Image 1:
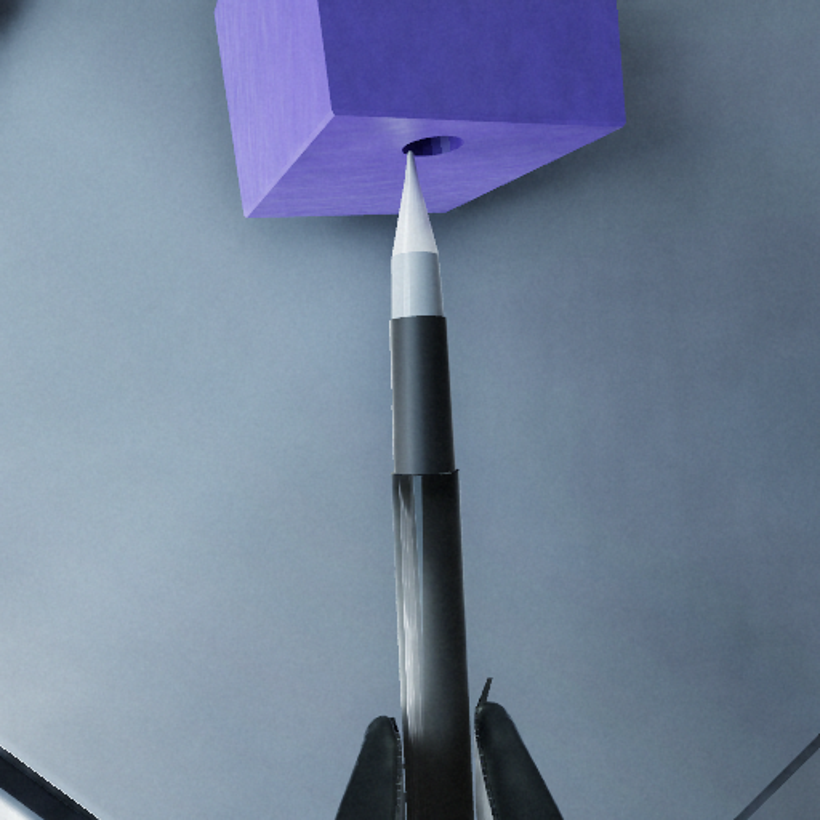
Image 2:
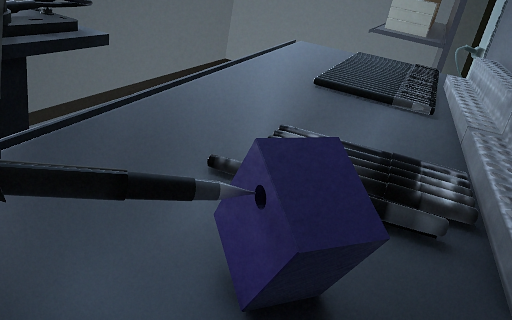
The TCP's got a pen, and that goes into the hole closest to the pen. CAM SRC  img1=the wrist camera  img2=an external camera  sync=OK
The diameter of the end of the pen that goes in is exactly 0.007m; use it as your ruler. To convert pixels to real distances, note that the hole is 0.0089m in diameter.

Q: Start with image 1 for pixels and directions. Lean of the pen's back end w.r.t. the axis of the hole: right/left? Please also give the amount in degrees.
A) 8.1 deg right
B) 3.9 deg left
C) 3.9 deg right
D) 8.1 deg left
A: B
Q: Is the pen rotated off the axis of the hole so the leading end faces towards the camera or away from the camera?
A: Away
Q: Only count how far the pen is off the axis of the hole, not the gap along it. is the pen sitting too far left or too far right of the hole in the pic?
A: too far left
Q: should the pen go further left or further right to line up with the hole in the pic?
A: further right
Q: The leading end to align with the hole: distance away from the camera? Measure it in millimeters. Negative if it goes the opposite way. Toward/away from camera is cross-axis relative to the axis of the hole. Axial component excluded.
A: -0.1
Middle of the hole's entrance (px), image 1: (432, 146)
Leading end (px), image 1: (410, 152)
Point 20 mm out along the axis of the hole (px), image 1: (448, 287)
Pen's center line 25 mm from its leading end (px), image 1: (418, 326)
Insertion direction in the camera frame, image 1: [-0.12, -0.99, -0.12]
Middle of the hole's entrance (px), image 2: (260, 197)
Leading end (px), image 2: (255, 193)
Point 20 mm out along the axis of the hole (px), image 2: (207, 201)
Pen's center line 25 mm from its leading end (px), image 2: (189, 188)
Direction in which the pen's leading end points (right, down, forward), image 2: [0.89, 0.09, 0.44]
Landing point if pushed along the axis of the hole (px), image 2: (256, 193)
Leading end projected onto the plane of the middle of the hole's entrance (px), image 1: (410, 150)
